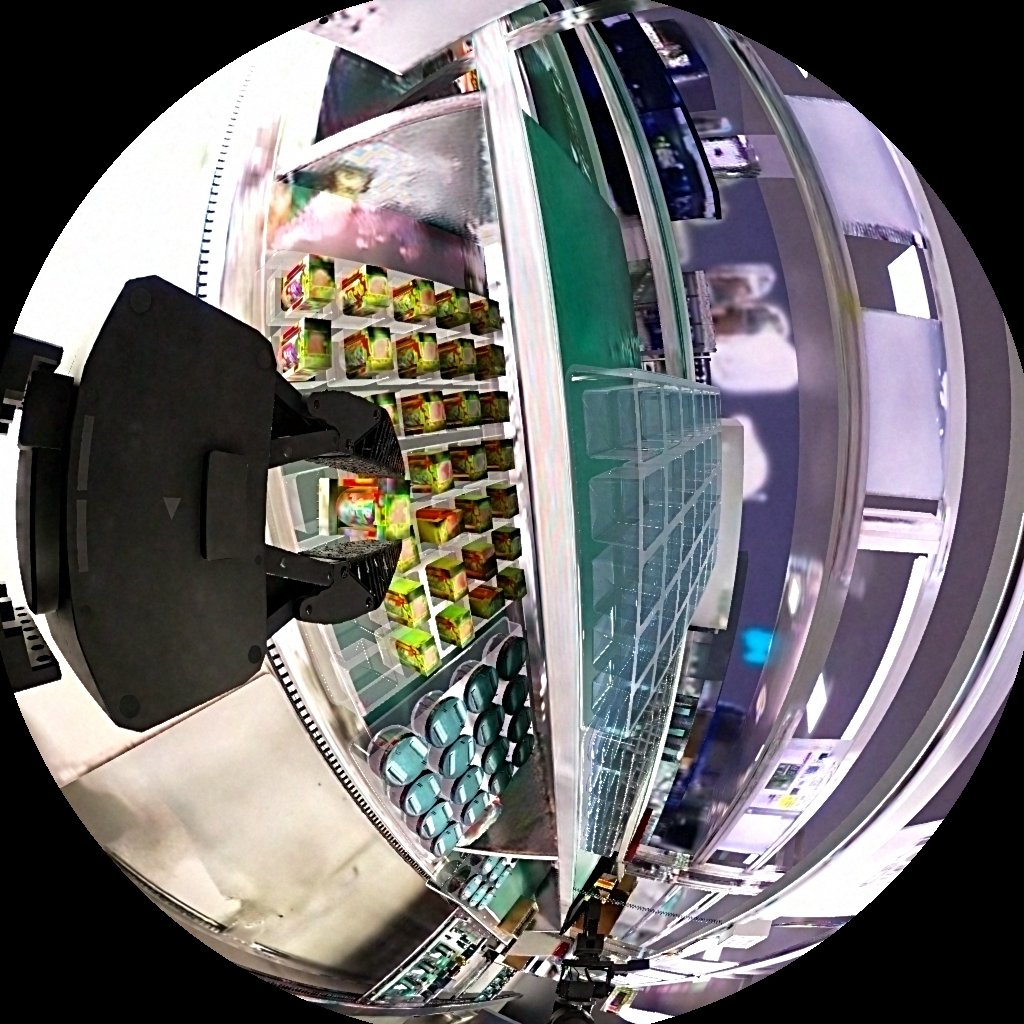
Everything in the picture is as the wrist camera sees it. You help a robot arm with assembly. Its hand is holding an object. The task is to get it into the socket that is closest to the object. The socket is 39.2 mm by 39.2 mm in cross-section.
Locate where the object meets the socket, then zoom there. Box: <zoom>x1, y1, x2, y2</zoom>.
<zoom>250, 430, 440, 620</zoom>
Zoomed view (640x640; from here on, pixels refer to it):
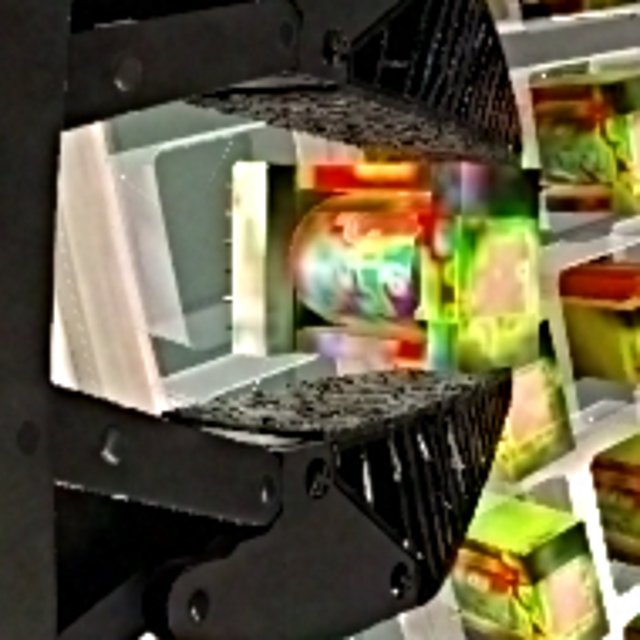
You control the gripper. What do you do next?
Swing the object's rear end 10° towards the camera, pivoting on its leading end. Twist it 14° counterclockwise, as seen from its rear end. Move the object 4 mm up in the image and 3 mm away from the camera. Then slide it straight in.
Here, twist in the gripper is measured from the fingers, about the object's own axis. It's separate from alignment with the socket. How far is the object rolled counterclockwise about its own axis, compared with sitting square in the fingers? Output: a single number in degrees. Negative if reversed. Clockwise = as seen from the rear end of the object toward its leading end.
2
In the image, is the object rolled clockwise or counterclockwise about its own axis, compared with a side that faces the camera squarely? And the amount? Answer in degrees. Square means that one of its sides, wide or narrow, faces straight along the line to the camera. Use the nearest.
3° counterclockwise
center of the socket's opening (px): (258, 229)
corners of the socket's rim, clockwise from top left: (150, 148), (325, 109), (357, 301), (192, 358)
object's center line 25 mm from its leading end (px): (382, 260)
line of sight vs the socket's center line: 28°
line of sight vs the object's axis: 40°
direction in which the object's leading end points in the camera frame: [-0.93, -0.04, 0.38]
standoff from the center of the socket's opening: 18 mm
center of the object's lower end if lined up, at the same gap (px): (303, 232)
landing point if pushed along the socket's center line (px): (244, 251)
